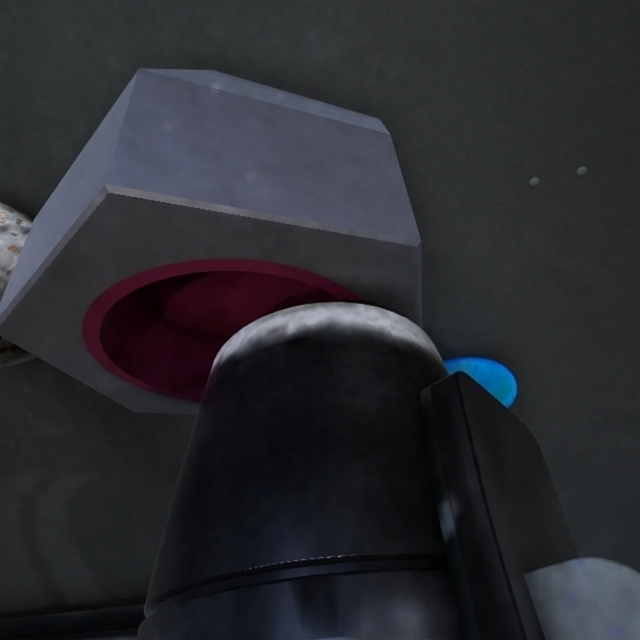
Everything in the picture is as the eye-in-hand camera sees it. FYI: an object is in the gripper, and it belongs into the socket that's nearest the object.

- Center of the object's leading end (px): (326, 379)
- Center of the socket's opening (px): (238, 351)
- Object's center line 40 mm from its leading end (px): (341, 587)
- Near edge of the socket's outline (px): (221, 270)
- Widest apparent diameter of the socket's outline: 263 px
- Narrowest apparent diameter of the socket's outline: 128 px
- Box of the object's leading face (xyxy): [212, 299, 439, 433]
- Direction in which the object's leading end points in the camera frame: [-0.05, -0.73, 0.68]
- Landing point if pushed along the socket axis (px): (323, 348)
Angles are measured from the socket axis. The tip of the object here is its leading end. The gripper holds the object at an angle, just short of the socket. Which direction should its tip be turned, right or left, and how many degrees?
Left, 2 degrees
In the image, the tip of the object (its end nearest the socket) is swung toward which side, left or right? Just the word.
right
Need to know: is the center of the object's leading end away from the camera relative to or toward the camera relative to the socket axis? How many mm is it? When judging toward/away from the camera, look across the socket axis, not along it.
Away, 0.4 mm
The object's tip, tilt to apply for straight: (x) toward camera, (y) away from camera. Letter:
x
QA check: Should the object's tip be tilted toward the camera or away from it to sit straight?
The tip should be tilted 10° toward the camera.
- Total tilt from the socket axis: 11 degrees
